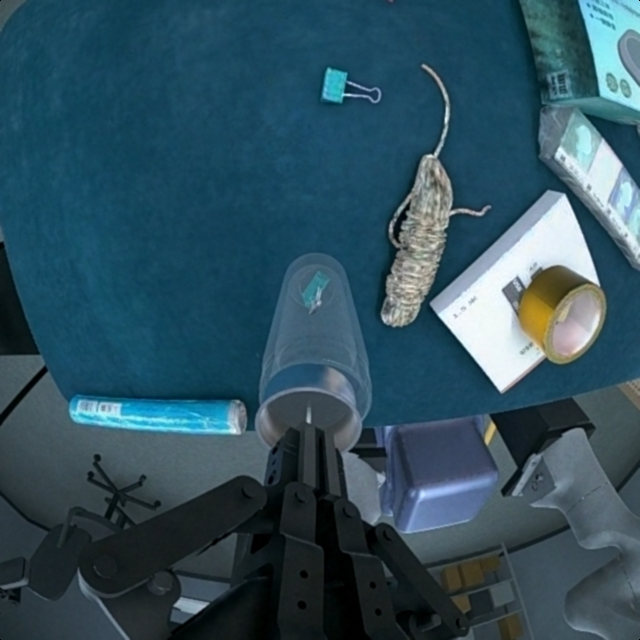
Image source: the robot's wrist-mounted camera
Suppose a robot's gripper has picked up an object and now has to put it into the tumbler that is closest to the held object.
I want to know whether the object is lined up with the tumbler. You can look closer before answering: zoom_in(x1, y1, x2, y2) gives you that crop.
zoom_in(210, 290, 430, 510)
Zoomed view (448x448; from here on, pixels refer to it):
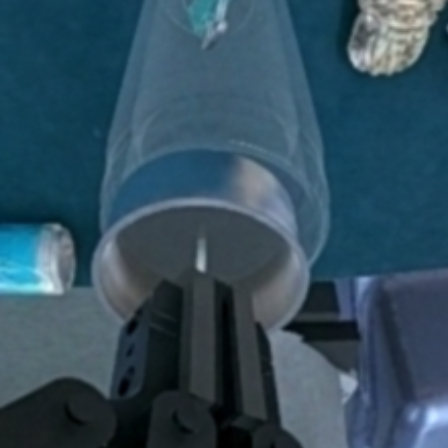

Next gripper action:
Swing the object's tail end 3 deg away from the camera, pivoting on its leading end. Move the object 3.2 mm right and 5.3 mm away from the camera. Then push it straight in.

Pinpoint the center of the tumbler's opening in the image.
[214, 233]

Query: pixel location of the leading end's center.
[202, 225]

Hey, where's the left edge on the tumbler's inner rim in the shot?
[112, 230]

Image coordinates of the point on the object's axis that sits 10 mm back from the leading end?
[201, 251]

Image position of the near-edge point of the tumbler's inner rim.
[216, 150]

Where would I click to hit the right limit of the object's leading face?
[294, 226]

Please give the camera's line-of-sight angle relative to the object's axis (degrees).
40

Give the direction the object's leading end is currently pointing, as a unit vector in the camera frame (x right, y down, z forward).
[0.00, -0.42, 0.91]

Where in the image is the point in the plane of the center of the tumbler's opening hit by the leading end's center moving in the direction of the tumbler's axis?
[202, 218]

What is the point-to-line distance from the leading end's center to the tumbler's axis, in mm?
6.2
